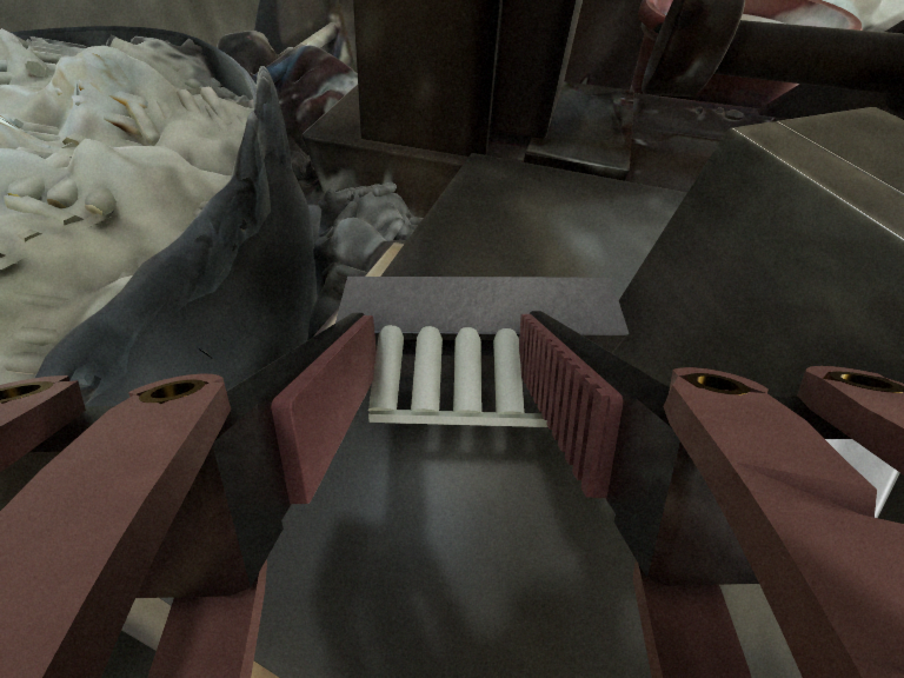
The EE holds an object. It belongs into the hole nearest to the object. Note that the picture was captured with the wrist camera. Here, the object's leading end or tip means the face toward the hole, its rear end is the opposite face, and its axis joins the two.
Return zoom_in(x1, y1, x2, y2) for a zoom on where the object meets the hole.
zoom_in(300, 180, 650, 530)
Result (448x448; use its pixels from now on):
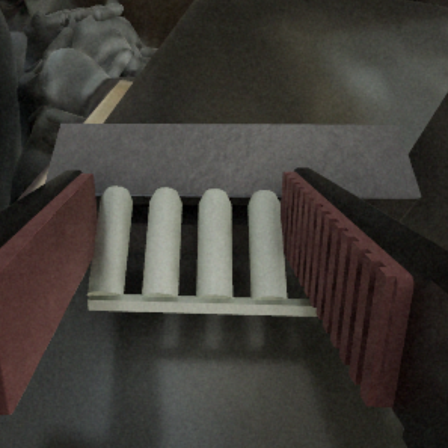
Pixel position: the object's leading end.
(190, 193)
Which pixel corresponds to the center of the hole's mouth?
(188, 214)
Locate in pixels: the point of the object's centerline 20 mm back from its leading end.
(188, 265)
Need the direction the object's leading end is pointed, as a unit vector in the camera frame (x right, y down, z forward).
[0.03, -0.90, 0.43]
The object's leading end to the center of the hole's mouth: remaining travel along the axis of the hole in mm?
2 mm
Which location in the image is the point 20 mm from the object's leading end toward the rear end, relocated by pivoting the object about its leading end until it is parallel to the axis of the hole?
(188, 262)
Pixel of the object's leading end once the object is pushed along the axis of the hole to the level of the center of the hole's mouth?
(190, 188)
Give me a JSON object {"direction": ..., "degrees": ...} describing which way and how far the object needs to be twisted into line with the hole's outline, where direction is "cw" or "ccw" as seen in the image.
{"direction": "ccw", "degrees": 1.8}
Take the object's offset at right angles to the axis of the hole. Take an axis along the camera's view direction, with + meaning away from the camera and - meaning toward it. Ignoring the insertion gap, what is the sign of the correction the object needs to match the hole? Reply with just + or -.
+
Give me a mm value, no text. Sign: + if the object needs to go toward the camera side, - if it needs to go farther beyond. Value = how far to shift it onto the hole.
-14
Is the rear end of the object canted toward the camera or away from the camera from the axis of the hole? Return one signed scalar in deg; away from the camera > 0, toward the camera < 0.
6.4
